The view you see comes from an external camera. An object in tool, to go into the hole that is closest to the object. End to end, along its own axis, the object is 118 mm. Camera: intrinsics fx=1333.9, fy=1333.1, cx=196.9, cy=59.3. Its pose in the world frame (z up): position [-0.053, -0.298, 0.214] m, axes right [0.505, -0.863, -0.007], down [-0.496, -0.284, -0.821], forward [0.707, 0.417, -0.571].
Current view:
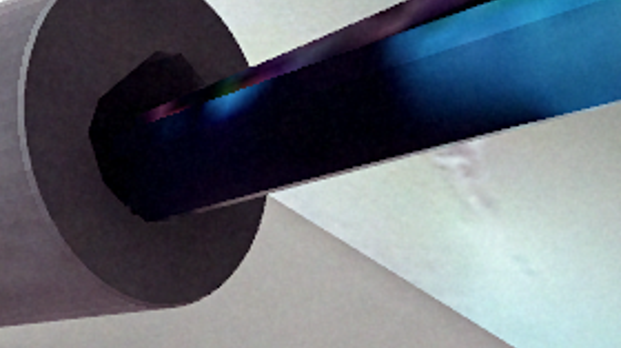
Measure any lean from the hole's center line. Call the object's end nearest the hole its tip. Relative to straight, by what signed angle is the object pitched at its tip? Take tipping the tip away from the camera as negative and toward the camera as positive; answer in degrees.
-2°
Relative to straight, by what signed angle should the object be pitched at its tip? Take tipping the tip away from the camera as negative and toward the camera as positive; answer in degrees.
+2°
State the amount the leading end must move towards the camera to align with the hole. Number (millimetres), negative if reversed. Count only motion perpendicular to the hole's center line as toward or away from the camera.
-4.1
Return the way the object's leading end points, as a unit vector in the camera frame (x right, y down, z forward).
[-0.67, 0.29, 0.68]
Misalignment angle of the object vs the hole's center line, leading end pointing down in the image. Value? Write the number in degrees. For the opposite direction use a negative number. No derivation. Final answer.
5
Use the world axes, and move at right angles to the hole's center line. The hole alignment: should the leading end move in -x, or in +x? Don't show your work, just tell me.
+x
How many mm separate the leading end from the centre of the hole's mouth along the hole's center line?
1.8 mm
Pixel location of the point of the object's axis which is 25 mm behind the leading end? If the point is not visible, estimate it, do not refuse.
(324, 107)
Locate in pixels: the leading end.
(151, 168)
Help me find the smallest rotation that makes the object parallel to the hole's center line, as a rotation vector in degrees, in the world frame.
[6, 0, 0]
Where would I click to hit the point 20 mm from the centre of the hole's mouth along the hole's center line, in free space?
(298, 97)
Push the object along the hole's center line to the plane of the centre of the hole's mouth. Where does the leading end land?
(139, 171)
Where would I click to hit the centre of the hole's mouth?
(157, 130)
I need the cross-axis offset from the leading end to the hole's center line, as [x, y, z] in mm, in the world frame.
[5.4, 1.0, 1.5]
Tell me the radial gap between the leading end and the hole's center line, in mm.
5.7
